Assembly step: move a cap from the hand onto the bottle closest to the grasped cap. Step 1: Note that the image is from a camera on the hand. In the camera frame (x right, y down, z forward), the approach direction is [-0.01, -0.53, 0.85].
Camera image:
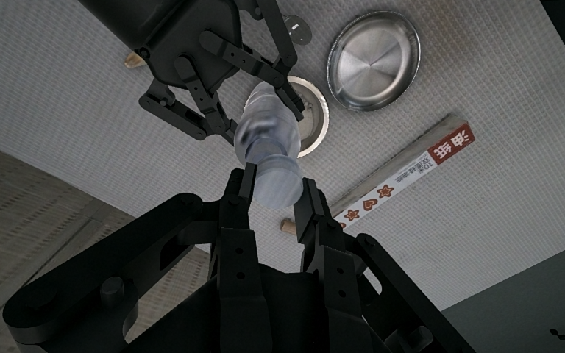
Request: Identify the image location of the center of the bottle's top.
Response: (265, 166)
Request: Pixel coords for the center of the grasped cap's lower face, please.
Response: (277, 174)
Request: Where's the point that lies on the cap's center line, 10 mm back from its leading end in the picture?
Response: (277, 184)
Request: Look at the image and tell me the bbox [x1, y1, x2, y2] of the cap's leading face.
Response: [253, 154, 301, 193]
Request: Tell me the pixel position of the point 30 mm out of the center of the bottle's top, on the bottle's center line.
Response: (263, 192)
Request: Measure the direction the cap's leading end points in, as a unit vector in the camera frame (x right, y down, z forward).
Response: [0.00, -0.59, 0.81]
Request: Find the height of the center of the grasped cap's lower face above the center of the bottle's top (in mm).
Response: 11.2
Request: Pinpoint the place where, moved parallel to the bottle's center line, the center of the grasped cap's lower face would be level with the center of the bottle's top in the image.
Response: (277, 166)
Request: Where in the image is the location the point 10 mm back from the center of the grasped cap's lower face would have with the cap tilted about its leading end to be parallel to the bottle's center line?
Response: (277, 183)
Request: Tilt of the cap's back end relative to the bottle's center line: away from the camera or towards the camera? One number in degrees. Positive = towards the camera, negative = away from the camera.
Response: -4
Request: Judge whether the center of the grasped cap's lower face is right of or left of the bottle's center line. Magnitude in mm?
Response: 8.4 mm right
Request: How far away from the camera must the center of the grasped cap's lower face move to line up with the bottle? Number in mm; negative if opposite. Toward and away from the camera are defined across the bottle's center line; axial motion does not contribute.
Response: 0.7
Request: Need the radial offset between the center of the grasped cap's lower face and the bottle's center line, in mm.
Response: 8.4
